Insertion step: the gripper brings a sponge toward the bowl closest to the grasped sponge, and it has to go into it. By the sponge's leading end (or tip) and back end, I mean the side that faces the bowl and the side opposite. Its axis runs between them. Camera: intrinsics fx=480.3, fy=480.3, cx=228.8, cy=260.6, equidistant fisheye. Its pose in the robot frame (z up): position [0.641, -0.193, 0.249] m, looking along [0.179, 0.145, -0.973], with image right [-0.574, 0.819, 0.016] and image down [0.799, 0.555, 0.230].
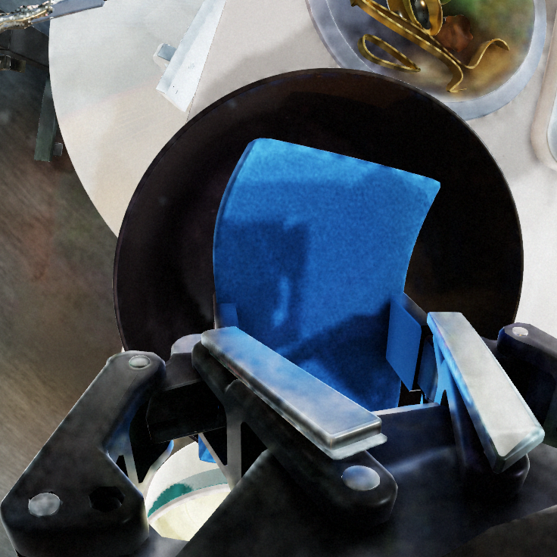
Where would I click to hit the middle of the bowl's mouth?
(337, 296)
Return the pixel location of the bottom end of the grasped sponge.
(305, 314)
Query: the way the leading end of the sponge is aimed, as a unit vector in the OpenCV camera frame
[-0.07, -0.21, 0.98]
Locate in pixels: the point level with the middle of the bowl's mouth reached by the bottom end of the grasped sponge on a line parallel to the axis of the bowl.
(300, 302)
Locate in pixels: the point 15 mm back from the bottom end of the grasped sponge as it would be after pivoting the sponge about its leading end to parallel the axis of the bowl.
(313, 329)
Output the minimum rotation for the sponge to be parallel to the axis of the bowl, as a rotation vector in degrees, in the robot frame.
[2, 3, 0]
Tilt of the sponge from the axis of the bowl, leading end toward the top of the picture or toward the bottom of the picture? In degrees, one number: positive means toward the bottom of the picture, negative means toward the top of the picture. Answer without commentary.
+1
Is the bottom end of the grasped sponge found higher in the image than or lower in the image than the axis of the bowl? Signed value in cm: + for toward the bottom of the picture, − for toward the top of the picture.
+0.20
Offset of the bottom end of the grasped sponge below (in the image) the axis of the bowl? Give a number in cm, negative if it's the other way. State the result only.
+0.20
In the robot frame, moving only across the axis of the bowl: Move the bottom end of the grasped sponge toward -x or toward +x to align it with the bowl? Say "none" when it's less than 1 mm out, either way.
-x
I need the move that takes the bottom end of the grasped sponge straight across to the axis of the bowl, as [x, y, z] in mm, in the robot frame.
[-9.9, 10.6, 0.0]
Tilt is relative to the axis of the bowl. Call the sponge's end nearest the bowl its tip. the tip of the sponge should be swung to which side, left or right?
right
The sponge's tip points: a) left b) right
a
